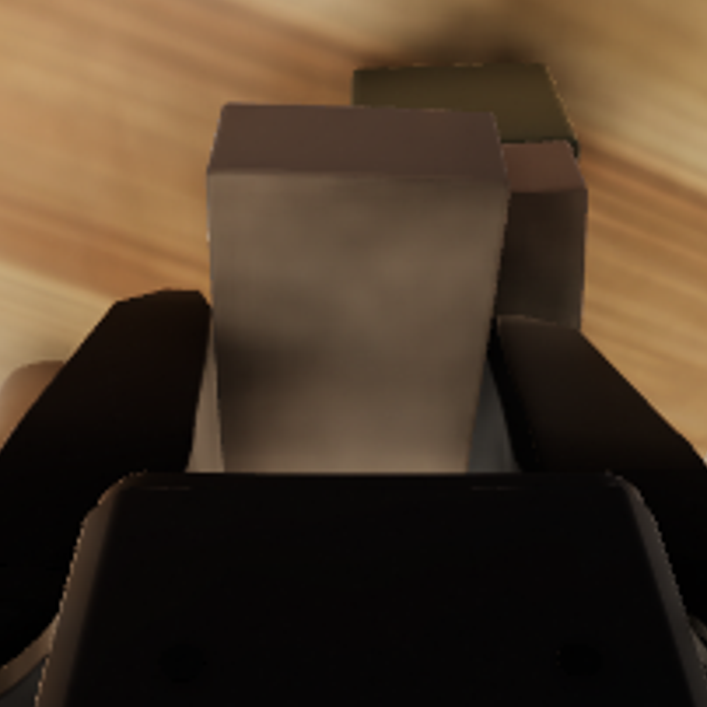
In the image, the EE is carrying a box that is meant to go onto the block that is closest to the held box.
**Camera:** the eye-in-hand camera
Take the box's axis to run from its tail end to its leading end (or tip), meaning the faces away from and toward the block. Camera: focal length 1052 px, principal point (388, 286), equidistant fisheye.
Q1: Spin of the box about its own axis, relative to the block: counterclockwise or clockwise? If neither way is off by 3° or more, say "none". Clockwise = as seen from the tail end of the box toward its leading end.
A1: clockwise
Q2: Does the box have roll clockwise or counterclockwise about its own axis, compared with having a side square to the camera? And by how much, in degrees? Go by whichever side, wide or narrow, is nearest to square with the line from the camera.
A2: 1.7° clockwise
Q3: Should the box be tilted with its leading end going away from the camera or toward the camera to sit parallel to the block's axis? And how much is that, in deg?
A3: 4.5° away
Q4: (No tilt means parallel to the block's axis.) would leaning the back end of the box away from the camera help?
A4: no
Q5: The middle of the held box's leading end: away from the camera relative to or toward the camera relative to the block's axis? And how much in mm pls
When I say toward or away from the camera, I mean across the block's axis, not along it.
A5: 0.4 mm away
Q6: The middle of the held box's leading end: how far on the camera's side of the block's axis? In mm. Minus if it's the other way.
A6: -0.4
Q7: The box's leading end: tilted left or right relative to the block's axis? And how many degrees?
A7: 0.5° left
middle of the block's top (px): (467, 303)
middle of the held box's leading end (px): (347, 328)
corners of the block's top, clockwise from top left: (336, 199), (592, 187), (580, 393), (354, 405)
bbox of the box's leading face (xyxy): [221, 99, 494, 498]
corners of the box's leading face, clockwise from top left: (221, 99), (494, 110), (443, 498), (237, 492)
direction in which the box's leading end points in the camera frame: [-0.03, -0.59, 0.80]
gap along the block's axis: 3.6 mm
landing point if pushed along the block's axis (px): (348, 312)
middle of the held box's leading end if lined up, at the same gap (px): (469, 319)
